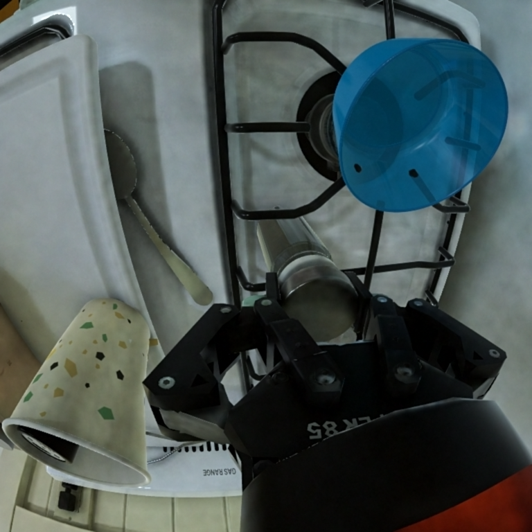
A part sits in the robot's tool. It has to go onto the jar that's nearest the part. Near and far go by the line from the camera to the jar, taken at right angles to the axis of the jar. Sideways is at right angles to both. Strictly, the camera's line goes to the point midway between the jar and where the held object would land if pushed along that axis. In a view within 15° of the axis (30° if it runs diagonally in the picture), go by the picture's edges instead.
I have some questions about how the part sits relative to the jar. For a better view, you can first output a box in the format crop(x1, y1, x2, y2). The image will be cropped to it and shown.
crop(260, 220, 390, 350)
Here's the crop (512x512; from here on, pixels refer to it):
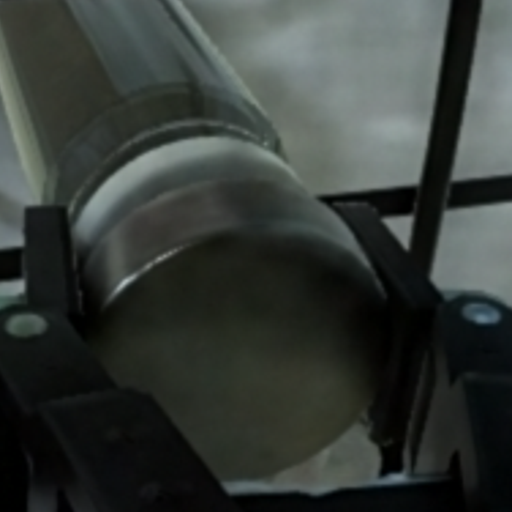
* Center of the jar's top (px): [201, 269]
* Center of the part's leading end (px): [220, 310]
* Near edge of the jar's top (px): [154, 171]
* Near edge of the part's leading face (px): [164, 190]
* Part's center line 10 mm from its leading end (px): [234, 352]
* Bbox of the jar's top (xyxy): [75, 155, 321, 368]
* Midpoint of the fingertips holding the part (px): [194, 254]
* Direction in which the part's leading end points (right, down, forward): [-0.03, -0.46, 0.89]
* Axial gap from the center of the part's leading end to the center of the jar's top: 10.2 mm
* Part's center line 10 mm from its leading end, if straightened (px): [241, 355]
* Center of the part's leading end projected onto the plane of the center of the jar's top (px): [201, 270]
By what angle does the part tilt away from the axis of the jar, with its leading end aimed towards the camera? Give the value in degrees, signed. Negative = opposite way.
-6
